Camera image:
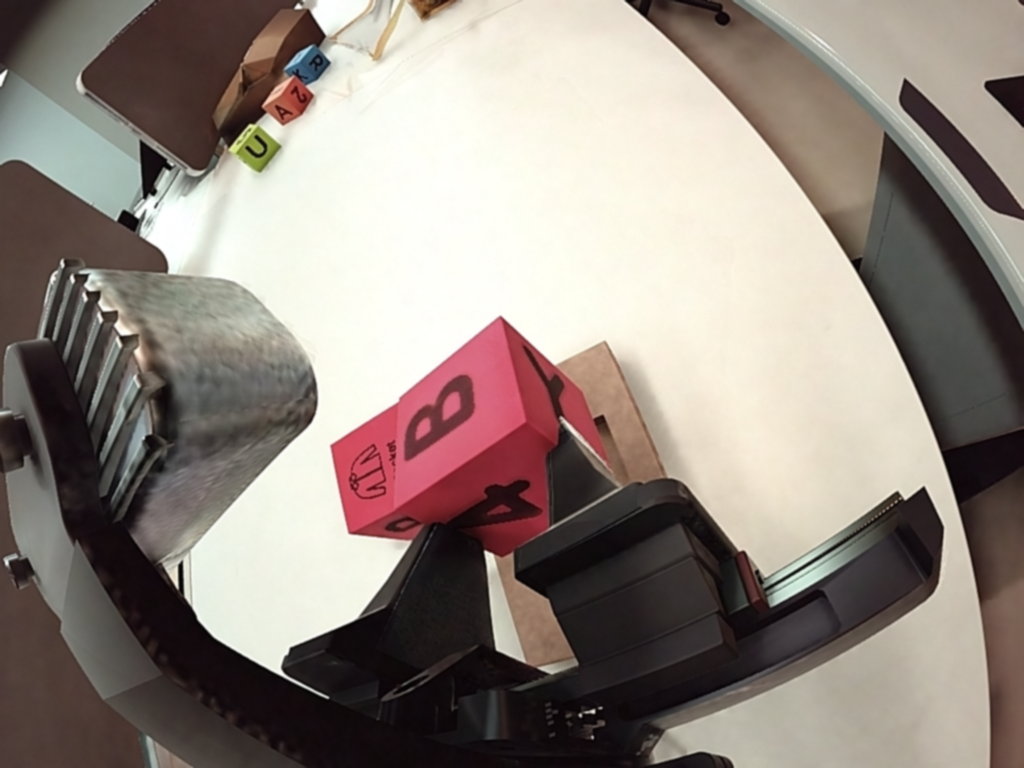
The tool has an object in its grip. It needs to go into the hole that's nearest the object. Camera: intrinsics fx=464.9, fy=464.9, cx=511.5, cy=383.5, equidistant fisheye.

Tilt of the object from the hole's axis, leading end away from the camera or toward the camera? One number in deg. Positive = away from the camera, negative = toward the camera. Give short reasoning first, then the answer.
If it were straight, the object would be seen about 23° from end-on
It's seen about 46° from end-on
Its rear end leans 46 - 23 = 23° away from the camera, so its leading end points toward the camera
Answer: -23
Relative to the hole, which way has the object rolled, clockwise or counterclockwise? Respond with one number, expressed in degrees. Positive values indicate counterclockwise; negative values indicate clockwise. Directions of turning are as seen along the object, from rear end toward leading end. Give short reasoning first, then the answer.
Across its leading end, its midline runs from [494, 503] to [600, 437]
Matched to the hole, that would run from [493, 499] to [601, 441]
So it's rolled about 4° counterclockwise
Answer: +4
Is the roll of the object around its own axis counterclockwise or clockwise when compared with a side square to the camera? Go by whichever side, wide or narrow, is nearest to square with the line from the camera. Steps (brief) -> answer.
Across its leading end, its midline runs from [494, 503] to [600, 437]
Square to the camera, that would run from [506, 528] to [582, 416]
So it's rolled about 33° clockwise
Answer: Clockwise
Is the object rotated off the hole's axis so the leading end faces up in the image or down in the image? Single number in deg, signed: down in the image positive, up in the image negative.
+8
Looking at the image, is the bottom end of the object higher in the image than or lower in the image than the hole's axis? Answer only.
Higher
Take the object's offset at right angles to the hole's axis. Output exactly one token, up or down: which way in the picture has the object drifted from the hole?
up
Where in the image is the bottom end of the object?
[544, 472]
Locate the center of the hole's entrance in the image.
[568, 494]
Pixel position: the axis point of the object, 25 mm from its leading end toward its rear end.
[501, 443]
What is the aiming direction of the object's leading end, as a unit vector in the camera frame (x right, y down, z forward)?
[0.64, 0.52, 0.57]
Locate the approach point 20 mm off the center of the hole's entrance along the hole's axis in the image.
[553, 488]
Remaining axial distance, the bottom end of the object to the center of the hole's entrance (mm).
35.4 mm
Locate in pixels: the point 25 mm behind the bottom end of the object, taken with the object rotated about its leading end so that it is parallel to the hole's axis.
[517, 460]
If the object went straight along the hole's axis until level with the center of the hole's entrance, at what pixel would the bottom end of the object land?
[572, 485]
